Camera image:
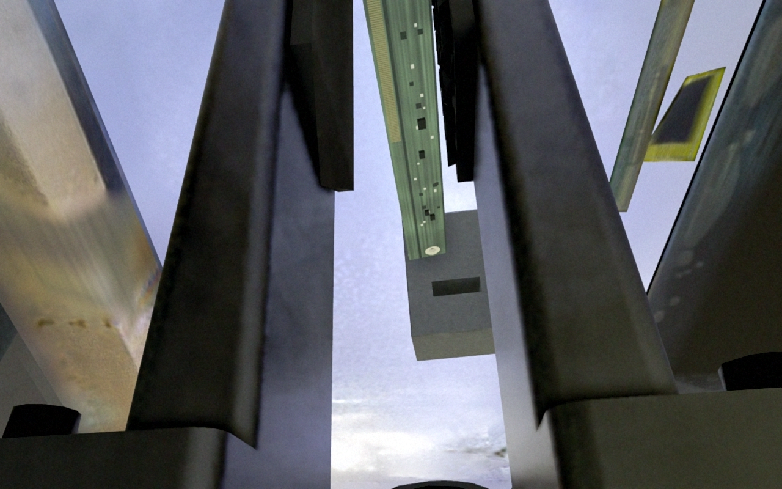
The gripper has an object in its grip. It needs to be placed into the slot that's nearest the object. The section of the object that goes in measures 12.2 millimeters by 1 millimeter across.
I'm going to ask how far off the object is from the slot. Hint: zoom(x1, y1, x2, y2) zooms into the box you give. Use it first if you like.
zoom(360, 180, 510, 330)
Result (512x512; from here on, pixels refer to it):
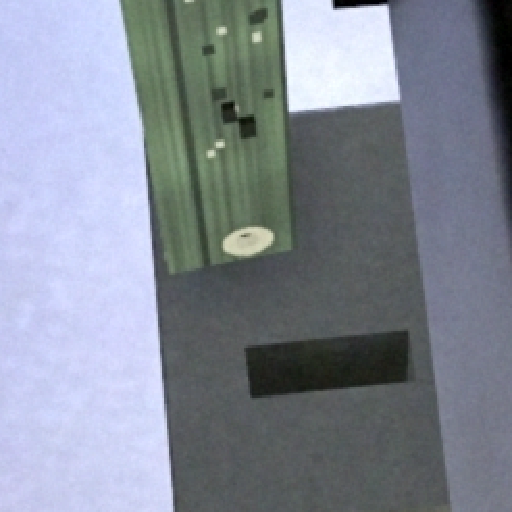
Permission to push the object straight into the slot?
No. Roll the object 6 degrees clockwise, as seen from its back end. Shift the object 8.4 mm right. Then push it straight in.
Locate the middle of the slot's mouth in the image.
[329, 363]
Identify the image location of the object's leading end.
[232, 257]
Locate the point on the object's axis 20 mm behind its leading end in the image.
[218, 144]
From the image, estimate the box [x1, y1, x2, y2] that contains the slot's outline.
[243, 329, 416, 398]
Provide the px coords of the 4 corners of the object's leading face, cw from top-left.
[166, 265], [295, 239], [297, 248], [168, 274]
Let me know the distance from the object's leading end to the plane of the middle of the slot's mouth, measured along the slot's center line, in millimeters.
23.6
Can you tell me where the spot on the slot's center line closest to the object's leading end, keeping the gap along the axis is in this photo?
[323, 253]
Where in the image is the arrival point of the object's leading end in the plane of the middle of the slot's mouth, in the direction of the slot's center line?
[246, 367]
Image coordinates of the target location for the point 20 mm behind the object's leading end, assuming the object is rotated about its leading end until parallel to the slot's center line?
[217, 143]
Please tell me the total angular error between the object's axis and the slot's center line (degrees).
0
